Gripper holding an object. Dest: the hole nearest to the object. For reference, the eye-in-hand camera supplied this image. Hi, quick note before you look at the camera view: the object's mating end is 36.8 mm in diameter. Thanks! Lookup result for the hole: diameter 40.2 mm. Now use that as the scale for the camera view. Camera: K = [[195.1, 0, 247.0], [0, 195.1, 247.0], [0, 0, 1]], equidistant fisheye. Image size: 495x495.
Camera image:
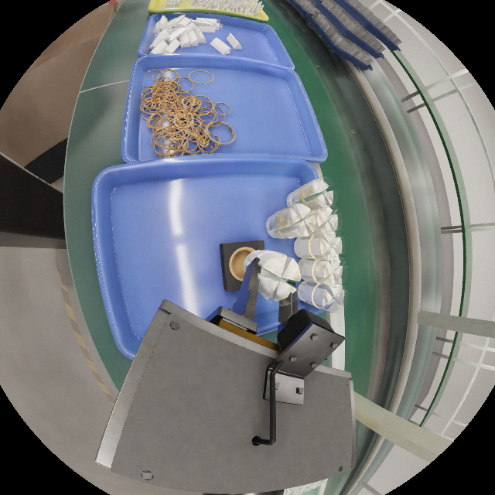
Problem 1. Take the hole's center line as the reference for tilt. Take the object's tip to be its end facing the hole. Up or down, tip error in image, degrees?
Up 7°
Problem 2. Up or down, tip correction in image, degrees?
Down 7°
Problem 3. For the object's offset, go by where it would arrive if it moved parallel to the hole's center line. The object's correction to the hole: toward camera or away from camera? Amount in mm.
Toward camera, 4 mm.
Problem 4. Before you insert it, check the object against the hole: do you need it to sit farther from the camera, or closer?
Closer
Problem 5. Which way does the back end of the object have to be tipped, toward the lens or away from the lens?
Away from the lens
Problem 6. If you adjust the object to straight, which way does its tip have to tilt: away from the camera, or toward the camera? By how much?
Toward the camera, 6 degrees
